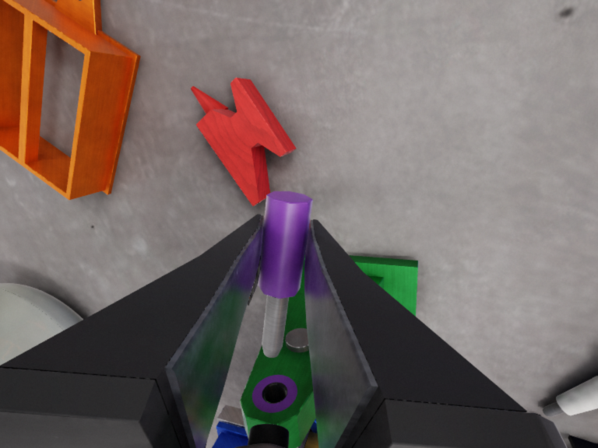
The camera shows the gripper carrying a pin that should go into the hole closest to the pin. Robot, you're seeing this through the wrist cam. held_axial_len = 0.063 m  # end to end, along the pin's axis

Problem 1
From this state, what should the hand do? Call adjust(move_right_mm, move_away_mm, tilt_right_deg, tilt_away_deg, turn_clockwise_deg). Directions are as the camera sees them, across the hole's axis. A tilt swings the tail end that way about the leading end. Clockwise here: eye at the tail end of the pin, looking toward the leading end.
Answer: adjust(-0.9, -2.7, -12, 3, 0)

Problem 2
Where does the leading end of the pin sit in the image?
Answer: (271, 352)

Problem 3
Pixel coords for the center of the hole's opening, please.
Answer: (274, 392)

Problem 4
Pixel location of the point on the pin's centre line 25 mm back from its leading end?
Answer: (277, 297)

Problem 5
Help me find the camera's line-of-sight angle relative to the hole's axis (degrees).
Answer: 44

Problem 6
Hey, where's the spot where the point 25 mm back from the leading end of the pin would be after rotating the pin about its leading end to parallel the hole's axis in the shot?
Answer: (262, 296)

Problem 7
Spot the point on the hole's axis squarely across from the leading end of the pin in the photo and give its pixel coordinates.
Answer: (269, 358)

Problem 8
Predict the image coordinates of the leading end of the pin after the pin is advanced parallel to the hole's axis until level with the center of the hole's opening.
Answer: (276, 386)
